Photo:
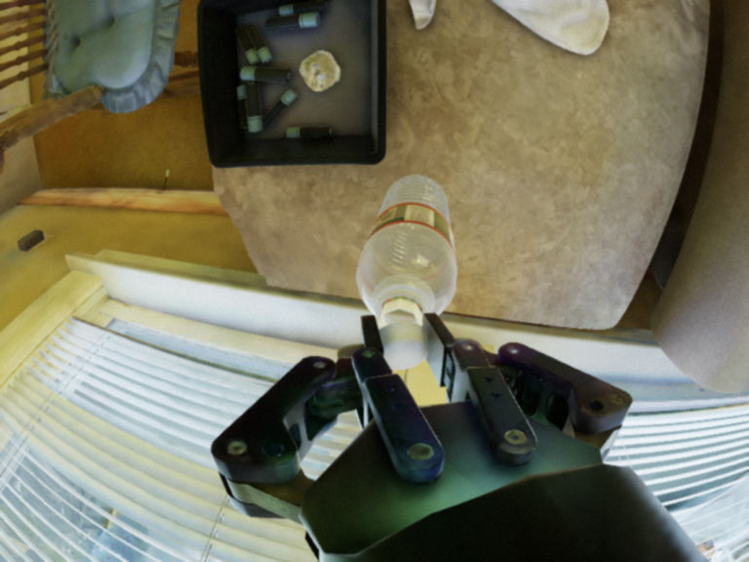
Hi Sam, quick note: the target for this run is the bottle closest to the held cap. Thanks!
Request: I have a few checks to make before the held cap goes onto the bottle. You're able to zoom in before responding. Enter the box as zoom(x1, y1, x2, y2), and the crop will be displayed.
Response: zoom(350, 290, 450, 390)
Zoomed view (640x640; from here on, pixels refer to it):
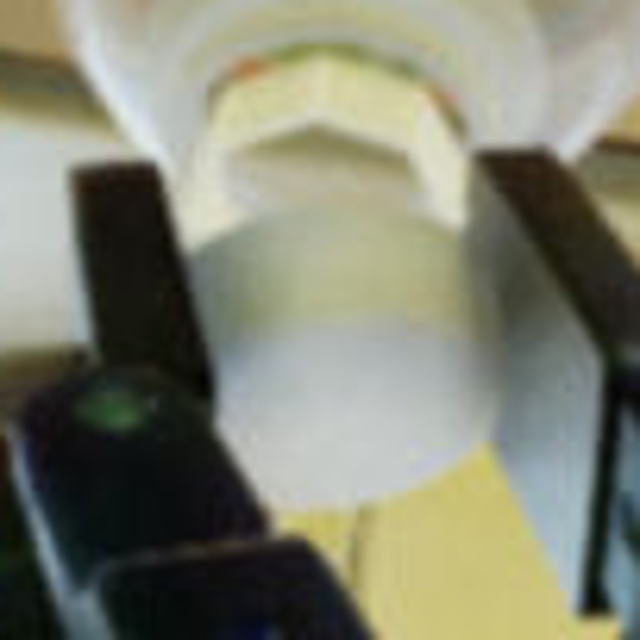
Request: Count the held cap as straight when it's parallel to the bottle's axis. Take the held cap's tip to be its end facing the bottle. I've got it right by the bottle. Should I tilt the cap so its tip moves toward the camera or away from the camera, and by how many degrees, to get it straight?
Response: Tip away from the camera, 10.5°
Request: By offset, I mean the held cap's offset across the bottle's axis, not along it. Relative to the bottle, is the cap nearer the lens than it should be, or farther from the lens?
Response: Farther
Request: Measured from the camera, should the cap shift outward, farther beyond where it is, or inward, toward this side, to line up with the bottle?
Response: Inward
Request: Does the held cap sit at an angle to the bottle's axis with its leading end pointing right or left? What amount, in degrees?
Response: 14.3 degrees left
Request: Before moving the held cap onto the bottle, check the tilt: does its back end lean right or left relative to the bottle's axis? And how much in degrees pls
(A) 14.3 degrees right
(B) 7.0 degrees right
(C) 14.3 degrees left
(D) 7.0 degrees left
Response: A
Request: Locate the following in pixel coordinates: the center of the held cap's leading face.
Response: (317,313)
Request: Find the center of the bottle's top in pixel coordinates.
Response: (322,220)
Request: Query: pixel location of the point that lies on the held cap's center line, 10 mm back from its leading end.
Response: (335,416)
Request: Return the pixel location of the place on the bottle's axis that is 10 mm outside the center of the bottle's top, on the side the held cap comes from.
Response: (310,302)
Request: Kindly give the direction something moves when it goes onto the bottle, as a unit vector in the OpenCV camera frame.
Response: [0.15, -0.53, 0.83]
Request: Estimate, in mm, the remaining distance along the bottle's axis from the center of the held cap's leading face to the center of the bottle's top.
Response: 7.3 mm
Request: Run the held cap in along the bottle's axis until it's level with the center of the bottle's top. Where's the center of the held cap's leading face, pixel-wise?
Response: (326,254)
